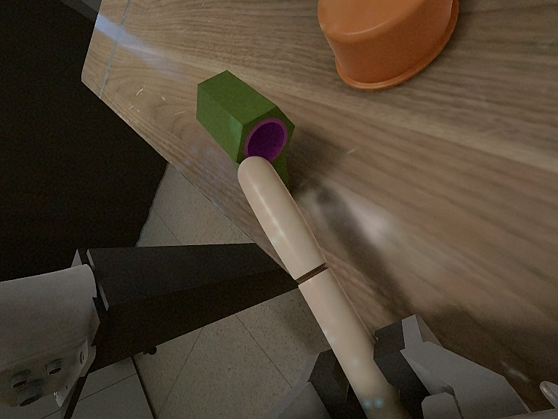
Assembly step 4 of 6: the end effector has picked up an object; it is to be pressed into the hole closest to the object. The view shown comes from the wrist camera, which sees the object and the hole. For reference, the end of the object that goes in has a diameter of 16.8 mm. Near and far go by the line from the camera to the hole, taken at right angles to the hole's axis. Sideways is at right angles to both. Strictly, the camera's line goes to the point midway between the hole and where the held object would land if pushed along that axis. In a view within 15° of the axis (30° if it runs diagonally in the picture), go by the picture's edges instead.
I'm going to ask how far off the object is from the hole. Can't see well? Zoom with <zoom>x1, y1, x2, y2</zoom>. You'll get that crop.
<zoom>130, 60, 360, 290</zoom>
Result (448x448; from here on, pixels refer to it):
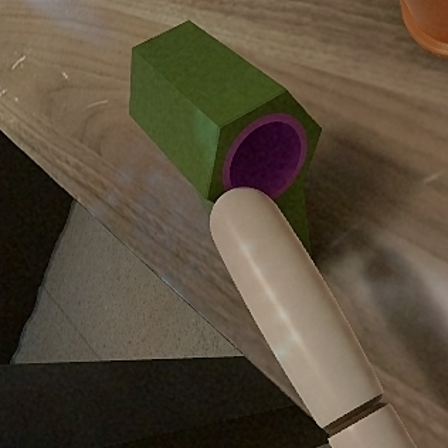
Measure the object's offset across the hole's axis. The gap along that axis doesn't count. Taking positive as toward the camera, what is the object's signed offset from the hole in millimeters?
+3.2 mm
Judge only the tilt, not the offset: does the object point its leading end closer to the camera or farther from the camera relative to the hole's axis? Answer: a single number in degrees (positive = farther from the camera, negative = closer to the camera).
-7
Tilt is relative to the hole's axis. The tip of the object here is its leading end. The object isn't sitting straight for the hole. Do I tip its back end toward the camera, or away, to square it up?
Toward
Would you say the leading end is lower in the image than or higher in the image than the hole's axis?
lower
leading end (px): (230, 197)
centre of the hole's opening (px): (266, 163)
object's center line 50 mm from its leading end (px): (340, 389)
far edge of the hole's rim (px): (285, 184)
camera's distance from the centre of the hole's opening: 10.3 cm
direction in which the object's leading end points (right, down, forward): [-0.47, -0.82, 0.33]
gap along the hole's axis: 1.9 mm
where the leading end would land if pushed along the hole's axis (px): (226, 193)
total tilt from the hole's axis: 14 degrees
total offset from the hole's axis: 12.1 mm
